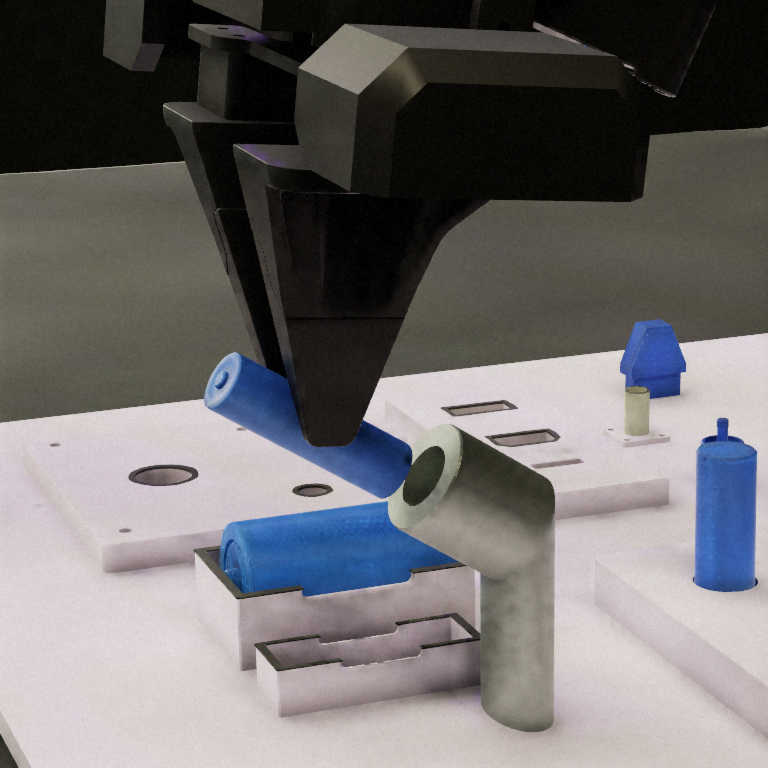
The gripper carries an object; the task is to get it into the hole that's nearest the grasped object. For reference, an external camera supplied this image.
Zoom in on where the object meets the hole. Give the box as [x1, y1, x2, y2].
[160, 300, 450, 590]
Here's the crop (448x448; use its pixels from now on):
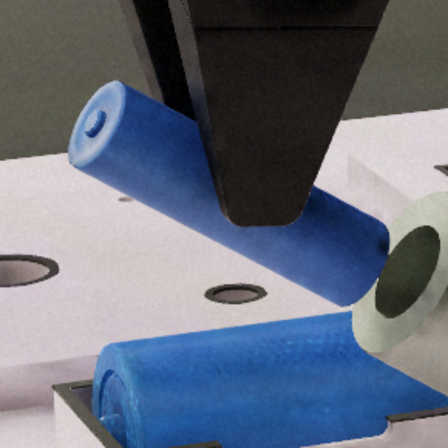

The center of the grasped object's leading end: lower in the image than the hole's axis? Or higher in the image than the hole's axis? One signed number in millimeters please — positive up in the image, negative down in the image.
-2.4

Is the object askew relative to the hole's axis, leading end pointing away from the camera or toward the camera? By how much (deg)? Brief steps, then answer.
If it were straight, the object would be seen about 63° from end-on
It's seen about 62° from end-on
Its back end leans 63 - 62 = 1° toward the camera, so its leading end points away from the camera
Answer: 1° away

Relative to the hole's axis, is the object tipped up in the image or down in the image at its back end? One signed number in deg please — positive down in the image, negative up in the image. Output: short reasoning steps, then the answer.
Leading end at (363, 265)
50 mm back along its center line: (95, 125)
If it were straight, that would be at (95, 119)
The difference has a component of 5.1 px down in the image
At about 6.85 px/mm, that's 5.1 / 6.85 = 0.7 mm
Its back end leans asin(0.7 / 50) = 1° that way, so its leading end points up in the image
Answer: 1

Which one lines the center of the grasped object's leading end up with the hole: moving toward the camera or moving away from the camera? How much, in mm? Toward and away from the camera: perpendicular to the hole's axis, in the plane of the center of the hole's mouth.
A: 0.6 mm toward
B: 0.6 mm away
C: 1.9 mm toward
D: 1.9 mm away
C

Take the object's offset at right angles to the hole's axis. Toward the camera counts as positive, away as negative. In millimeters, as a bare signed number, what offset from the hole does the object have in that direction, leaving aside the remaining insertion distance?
-1.9
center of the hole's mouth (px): (407, 271)
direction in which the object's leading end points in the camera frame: [0.78, 0.43, 0.45]
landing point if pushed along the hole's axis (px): (394, 282)
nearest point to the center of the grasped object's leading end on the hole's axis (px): (376, 254)
